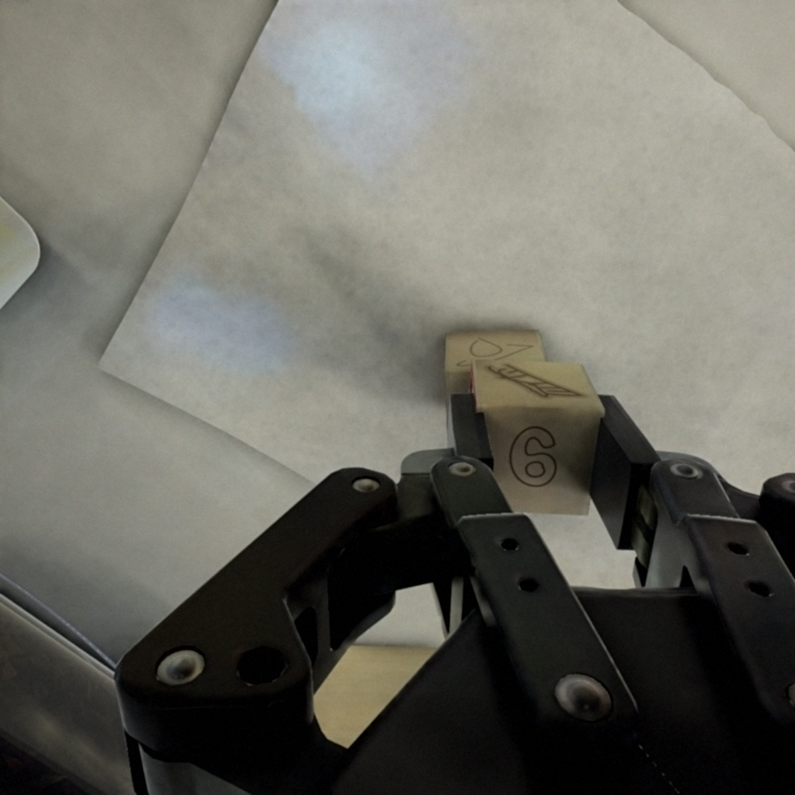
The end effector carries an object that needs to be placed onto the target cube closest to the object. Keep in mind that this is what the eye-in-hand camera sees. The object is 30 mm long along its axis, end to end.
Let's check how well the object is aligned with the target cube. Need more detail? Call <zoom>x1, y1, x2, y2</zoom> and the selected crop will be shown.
<zoom>410, 250, 710, 550</zoom>
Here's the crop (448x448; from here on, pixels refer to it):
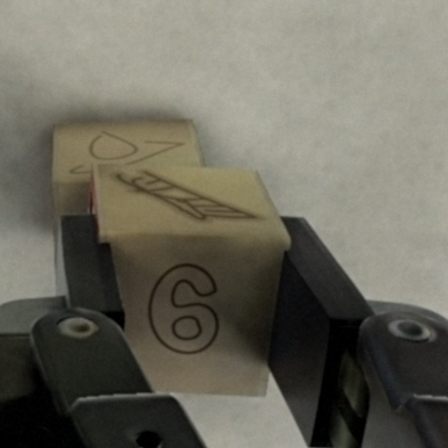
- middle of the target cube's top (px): (129, 247)
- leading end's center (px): (165, 238)
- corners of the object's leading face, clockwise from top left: (91, 161), (255, 168), (234, 310), (81, 302)
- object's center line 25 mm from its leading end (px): (181, 304)
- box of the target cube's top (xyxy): [51, 177, 209, 311]

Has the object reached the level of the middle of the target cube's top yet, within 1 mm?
no
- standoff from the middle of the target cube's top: 6 mm
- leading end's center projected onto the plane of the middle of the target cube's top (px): (162, 223)
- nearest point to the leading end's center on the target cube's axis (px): (131, 262)

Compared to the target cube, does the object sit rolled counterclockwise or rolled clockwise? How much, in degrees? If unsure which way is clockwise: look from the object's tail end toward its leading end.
clockwise, 5°

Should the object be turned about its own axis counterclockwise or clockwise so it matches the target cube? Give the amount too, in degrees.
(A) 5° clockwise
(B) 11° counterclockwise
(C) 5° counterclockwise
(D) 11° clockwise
C

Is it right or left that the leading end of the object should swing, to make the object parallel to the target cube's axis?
right

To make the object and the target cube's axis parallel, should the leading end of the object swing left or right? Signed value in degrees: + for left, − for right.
-2

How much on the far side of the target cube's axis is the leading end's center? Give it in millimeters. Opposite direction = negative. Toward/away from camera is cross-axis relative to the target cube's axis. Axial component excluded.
-4

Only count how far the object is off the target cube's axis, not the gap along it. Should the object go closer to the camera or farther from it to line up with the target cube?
Farther

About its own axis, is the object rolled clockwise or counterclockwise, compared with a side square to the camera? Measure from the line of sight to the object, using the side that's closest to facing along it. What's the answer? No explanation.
clockwise
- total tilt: 4°
